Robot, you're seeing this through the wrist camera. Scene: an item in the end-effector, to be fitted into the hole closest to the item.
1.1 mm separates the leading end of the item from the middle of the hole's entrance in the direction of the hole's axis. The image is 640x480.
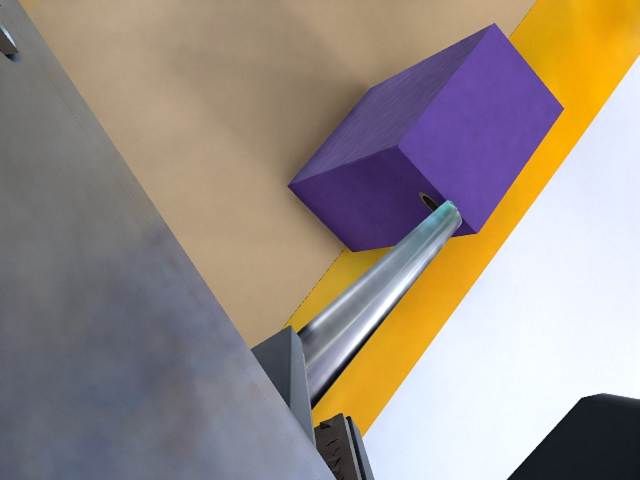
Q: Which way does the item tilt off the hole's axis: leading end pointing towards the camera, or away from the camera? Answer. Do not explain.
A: Away

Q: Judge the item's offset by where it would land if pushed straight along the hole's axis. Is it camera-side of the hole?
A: Yes.

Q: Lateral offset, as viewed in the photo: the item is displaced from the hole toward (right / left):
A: Right

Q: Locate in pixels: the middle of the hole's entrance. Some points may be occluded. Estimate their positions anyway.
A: (437, 210)

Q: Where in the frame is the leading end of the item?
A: (455, 210)

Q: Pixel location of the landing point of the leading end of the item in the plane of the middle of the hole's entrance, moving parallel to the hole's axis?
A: (457, 207)

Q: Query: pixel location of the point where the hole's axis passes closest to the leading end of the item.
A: (434, 213)

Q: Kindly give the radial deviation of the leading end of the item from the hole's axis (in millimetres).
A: 9.4
